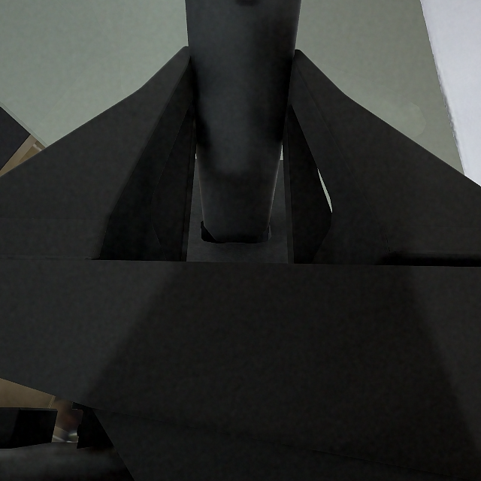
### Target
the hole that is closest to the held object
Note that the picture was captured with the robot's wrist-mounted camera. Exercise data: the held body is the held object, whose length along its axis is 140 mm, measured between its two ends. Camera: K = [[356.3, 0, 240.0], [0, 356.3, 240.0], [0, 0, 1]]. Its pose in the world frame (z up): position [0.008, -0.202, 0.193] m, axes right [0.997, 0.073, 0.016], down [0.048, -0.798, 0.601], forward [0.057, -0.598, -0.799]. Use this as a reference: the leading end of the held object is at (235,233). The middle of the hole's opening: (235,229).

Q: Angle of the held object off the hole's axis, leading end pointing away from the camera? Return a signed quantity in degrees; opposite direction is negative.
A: +11

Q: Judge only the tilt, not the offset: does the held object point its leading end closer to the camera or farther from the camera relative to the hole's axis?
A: Farther

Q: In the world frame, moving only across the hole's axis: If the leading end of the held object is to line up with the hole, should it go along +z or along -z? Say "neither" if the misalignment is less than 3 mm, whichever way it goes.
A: -z

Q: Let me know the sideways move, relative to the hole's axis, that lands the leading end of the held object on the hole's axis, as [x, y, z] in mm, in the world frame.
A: [-0.1, 0.0, -6.1]

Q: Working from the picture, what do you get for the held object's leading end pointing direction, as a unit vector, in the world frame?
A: [0.04, -0.98, -0.18]

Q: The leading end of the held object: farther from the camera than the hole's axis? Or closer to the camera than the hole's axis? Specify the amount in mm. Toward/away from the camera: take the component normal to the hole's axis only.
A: Closer, 6.1 mm

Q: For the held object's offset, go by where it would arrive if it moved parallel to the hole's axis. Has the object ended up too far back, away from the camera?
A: No

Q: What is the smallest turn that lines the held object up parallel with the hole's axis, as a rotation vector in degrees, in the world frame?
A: [-11, -1, 0]
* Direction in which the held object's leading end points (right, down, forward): [-0.03, 0.68, 0.74]
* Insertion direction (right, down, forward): [-0.02, 0.80, 0.60]
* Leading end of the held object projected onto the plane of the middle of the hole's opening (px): (235,237)
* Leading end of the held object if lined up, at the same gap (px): (235,224)
